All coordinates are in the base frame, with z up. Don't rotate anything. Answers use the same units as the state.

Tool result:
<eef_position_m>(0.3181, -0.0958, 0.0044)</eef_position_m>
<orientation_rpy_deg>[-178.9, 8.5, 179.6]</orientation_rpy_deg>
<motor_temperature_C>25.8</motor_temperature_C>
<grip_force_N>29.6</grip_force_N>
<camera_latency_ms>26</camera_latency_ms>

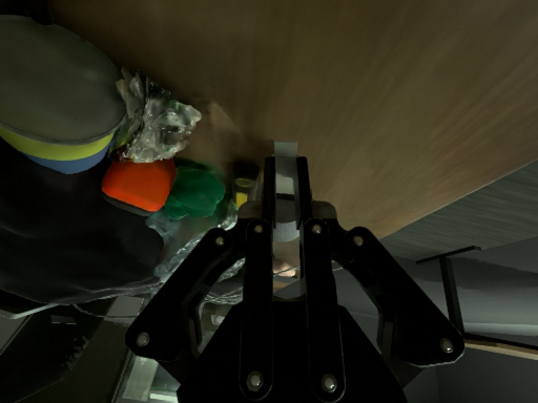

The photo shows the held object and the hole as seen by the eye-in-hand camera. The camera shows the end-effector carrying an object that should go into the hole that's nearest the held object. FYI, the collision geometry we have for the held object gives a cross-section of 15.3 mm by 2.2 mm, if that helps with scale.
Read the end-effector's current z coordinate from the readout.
0.0044 m
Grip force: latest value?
29.6 N
